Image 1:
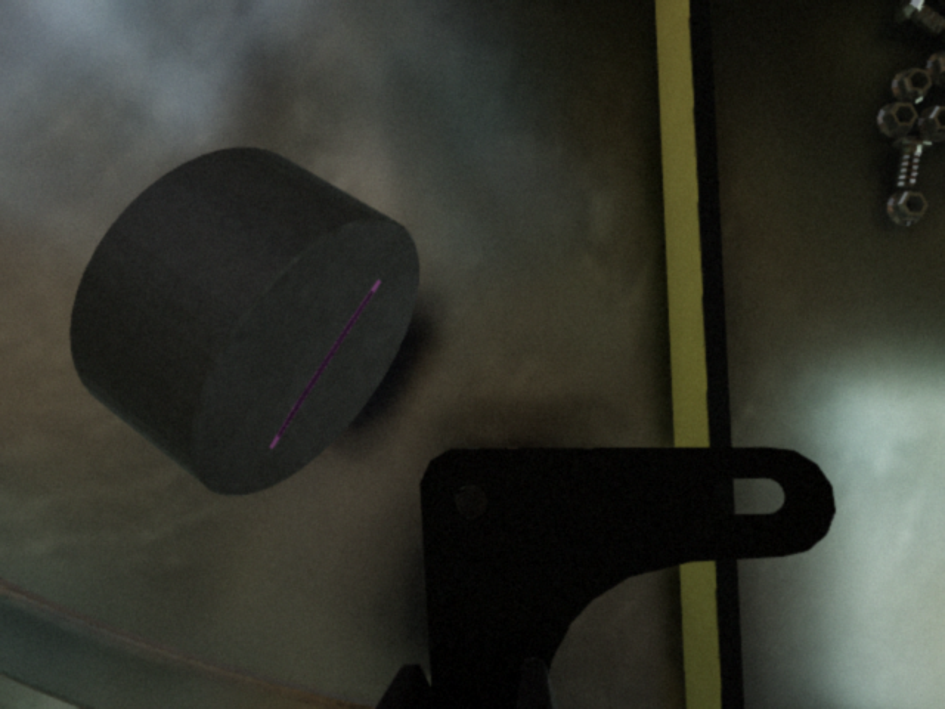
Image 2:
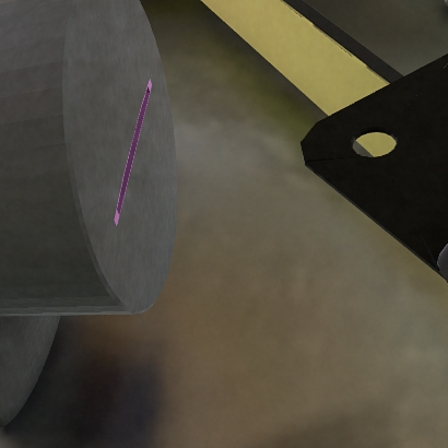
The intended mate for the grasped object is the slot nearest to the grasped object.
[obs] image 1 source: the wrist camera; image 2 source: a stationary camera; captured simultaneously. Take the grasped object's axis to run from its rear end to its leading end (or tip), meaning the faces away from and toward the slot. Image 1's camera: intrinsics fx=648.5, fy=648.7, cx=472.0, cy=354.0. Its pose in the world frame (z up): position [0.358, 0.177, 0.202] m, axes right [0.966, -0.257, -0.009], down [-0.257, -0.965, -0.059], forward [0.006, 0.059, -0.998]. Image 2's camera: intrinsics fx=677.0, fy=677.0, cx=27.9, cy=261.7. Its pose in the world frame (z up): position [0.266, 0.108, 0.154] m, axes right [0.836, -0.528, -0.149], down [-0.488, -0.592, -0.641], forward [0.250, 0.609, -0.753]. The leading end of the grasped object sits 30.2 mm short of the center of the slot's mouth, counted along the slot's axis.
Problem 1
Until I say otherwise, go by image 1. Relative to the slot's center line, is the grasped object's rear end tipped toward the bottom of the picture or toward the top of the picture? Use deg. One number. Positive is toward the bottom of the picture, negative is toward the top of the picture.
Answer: 10
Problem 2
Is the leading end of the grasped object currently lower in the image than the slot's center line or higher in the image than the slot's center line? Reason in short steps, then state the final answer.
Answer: Leading end at (430, 460), slot at (324, 363)
Gap along the axis ≈ 30.2 mm
Pushed straight in, it lands at (315, 381)
Its miss has a component of 19.9 px toward the bottom of the picture
Scale that way ≈ 4.81 px/mm
Offset = 19.9 / 4.81 = 4.1 mm
Answer: lower
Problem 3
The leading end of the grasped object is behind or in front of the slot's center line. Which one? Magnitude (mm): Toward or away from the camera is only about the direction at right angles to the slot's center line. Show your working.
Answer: Image 1: leading end at (430, 460), slot at (324, 363)
Image 2: leading end at (300, 143), slot at (134, 144)
Let g be the gap along the axis, d the offset away from image 1's camera, and s the offset downward in image 1
s ≈ 4.1 mm
In image 1 it looks 27.8 mm out along the axis: 0.9 g + 0.44 d - 0.01 s = 27.8
In image 2 it looks 3.5 mm across the axis (down is positive): 0.85 d + 0.53 s = 3.5
Solving: g = 30.2 mm, d = 1.6 mm
Answer: behind, 1.6 mm
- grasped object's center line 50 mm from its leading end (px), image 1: (625, 654)
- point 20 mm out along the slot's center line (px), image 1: (399, 414)
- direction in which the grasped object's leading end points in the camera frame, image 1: [-0.72, -0.65, 0.25]
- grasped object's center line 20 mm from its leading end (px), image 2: (434, 144)
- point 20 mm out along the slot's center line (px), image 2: (239, 130)
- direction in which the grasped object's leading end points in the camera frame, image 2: [-0.84, -0.10, 0.53]
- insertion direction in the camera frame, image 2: [-0.89, 0.05, 0.45]
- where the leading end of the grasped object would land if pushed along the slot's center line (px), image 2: (132, 163)
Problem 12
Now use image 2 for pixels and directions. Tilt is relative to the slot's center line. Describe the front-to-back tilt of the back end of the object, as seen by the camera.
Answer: Leaning toward the camera
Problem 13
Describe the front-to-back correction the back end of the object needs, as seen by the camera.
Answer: Leaning away from the camera
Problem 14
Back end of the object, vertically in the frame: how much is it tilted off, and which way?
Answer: 8°, down
